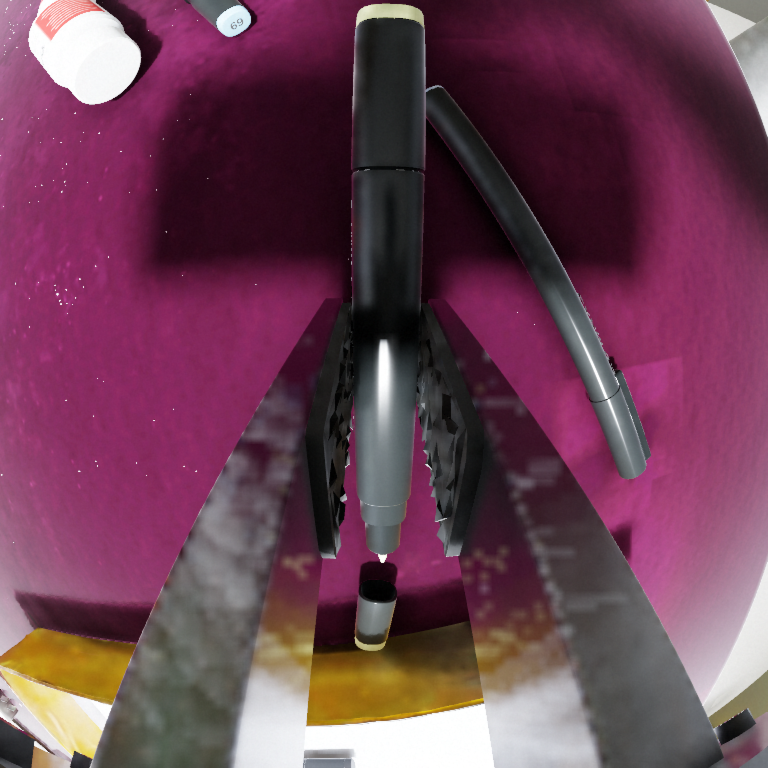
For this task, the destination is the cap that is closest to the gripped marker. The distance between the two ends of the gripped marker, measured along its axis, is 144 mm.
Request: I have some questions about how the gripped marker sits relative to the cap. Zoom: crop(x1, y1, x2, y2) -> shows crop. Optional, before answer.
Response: crop(260, 420, 470, 630)
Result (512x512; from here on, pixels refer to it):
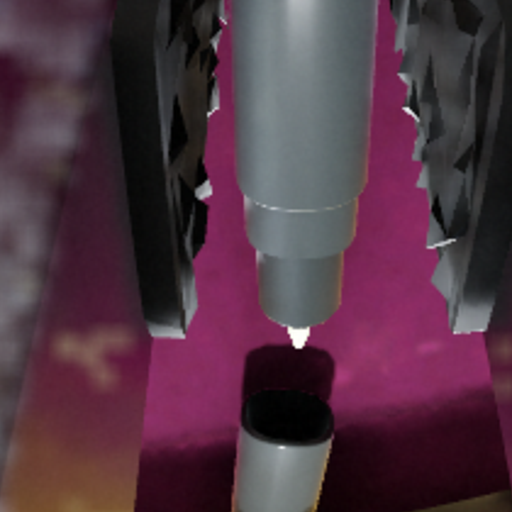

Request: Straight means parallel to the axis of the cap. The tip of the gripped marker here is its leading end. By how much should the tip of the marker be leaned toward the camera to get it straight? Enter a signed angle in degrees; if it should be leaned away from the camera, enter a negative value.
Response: 15°

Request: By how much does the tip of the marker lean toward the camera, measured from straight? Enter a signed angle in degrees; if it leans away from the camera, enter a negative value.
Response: -15°

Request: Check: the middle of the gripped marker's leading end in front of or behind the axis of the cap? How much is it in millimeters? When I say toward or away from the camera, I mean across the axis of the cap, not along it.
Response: in front, 6.8 mm

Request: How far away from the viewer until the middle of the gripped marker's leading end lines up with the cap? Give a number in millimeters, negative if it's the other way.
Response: 6.8
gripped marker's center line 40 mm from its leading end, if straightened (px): (342, 55)
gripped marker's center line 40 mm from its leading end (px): (302, 91)
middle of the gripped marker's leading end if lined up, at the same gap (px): (303, 317)
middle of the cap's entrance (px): (288, 414)
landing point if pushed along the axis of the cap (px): (283, 443)

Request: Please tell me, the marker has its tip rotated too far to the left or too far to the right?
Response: Too far to the right.
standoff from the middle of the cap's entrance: 17.4 mm
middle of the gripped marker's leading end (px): (298, 345)
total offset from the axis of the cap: 6.8 mm
